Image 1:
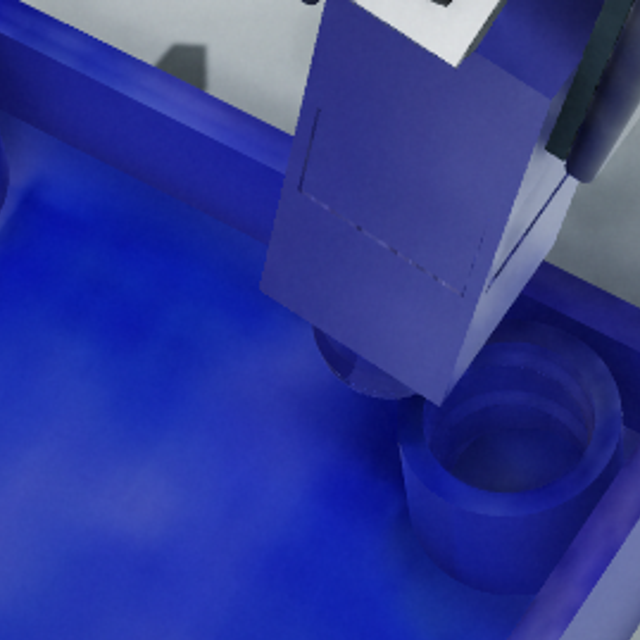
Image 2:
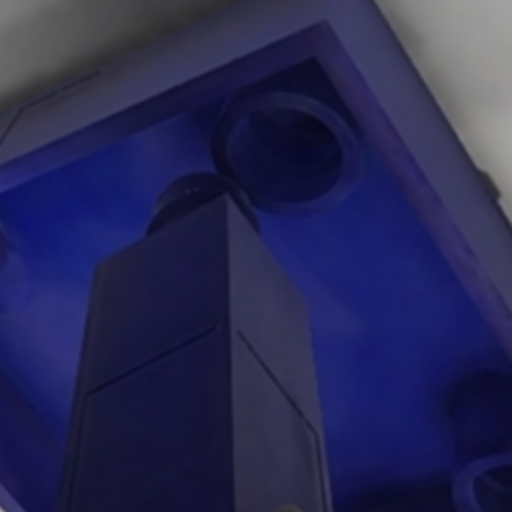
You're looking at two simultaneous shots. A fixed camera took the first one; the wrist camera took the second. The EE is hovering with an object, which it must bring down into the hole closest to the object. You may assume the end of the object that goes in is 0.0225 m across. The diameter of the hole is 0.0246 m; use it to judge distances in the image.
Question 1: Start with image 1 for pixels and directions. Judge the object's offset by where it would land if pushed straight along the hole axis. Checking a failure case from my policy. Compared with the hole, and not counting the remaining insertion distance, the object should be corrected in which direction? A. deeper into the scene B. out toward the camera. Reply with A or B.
B

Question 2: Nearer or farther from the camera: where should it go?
nearer

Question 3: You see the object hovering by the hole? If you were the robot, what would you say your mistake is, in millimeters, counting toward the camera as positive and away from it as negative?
-11.8 mm

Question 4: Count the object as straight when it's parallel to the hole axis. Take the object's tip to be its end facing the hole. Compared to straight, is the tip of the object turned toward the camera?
No

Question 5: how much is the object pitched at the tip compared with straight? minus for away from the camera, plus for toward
-10.0°

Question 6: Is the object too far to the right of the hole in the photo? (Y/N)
N

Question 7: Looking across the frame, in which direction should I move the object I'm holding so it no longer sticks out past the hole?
To the right.

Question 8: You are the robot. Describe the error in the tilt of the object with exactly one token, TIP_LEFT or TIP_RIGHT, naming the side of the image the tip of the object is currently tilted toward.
TIP_LEFT
